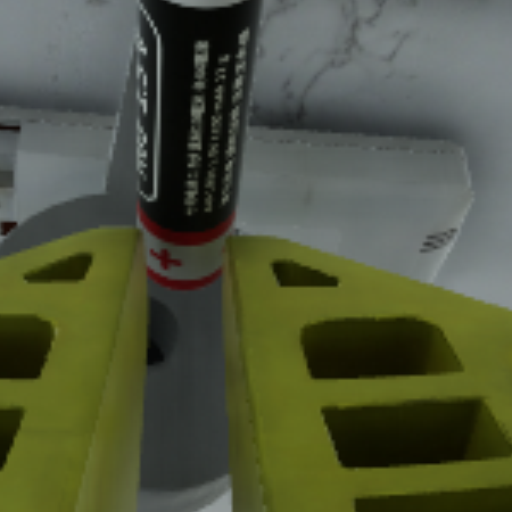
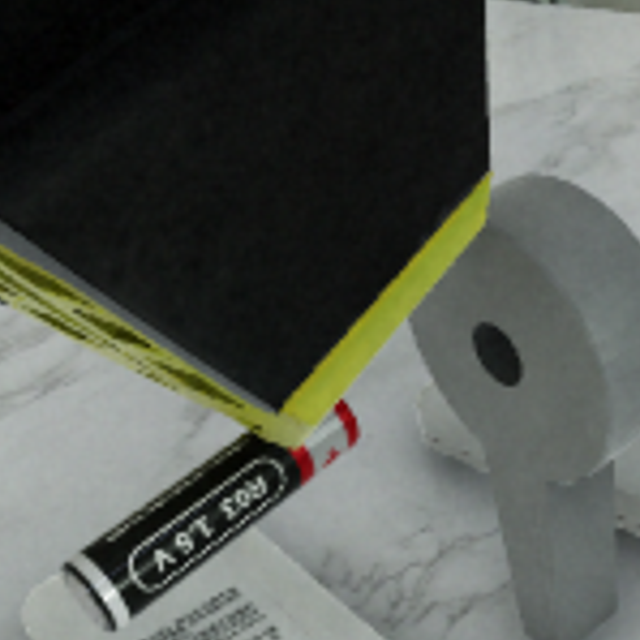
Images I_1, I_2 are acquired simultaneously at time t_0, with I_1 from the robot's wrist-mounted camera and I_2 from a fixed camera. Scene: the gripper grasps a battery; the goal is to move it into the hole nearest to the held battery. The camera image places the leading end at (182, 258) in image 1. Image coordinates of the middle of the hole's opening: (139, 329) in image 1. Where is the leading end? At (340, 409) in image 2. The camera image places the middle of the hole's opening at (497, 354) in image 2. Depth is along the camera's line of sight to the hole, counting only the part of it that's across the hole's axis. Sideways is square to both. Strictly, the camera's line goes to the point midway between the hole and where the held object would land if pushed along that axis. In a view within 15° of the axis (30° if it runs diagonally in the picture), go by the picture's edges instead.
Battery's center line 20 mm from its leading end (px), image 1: (190, 143)
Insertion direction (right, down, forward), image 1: [-0.20, 0.70, 0.69]
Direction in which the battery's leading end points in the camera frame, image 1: [-0.03, 0.72, 0.70]
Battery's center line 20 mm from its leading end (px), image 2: (233, 490)
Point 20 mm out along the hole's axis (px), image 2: (396, 416)
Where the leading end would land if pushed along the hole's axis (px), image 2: (491, 321)
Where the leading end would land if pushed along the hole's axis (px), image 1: (137, 368)

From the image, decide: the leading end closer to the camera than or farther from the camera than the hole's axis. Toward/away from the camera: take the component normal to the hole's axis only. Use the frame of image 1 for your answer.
Closer

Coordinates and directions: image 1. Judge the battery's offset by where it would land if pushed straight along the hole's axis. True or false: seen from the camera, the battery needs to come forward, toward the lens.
False

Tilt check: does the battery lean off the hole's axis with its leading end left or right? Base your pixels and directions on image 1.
Right

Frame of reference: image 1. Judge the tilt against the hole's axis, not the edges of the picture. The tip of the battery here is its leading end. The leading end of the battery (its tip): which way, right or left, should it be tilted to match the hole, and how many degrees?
Left, 9.7°

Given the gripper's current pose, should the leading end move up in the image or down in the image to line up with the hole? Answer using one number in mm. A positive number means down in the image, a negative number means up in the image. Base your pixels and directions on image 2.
5

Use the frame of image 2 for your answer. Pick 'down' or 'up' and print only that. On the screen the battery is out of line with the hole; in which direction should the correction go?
down
